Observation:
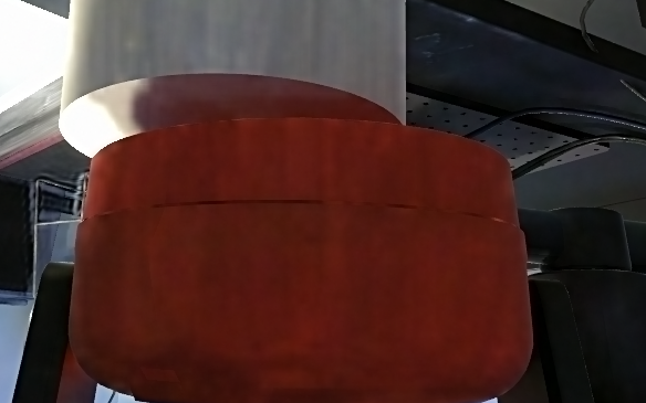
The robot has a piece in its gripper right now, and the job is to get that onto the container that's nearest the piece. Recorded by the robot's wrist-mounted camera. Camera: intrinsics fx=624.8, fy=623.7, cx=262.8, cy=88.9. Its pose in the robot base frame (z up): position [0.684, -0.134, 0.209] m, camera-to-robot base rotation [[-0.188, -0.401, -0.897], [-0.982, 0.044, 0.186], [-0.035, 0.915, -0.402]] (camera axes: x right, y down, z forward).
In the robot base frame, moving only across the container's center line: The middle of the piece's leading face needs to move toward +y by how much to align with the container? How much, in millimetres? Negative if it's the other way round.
13
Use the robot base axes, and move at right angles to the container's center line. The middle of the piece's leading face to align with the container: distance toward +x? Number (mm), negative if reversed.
-4
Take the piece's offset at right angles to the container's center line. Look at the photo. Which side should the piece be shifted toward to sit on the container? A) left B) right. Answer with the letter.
A
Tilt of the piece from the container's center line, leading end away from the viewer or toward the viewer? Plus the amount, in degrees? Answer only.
toward, 4 degrees
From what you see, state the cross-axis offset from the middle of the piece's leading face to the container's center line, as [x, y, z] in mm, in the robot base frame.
[-3.7, 13.0, 0.0]
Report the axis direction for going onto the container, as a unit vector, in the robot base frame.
[0.00, 0.00, -1.00]
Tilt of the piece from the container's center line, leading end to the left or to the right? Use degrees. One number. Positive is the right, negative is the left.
-1
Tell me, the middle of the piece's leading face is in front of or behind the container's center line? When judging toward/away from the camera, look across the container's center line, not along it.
in front
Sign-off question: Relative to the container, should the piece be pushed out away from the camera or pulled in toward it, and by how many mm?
Out away from the camera, 6 mm
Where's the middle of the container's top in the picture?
(233, 145)
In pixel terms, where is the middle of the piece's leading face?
(297, 176)
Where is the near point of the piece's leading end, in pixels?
(313, 116)
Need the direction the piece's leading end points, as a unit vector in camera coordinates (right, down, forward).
[0.02, -0.94, 0.34]
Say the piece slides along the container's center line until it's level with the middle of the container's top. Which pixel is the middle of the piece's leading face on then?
(297, 137)
